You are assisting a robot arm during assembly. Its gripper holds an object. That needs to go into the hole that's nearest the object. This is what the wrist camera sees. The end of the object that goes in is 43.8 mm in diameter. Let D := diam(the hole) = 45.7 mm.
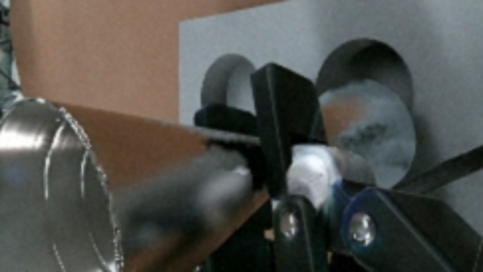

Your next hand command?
Tilt the object's tail end 5° up in the image, pivoting on its leading end. Shift the object 16 mm up in the image and 5 mm farther from the camera. Then push it straight in.

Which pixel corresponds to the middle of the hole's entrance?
(360, 94)

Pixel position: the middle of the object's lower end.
(360, 135)

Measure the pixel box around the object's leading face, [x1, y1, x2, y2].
[312, 78, 416, 193]

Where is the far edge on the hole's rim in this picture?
(314, 98)

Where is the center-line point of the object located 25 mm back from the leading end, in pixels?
(325, 146)

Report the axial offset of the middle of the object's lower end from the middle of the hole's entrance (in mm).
11

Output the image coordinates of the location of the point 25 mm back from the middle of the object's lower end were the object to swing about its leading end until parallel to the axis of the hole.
(323, 140)
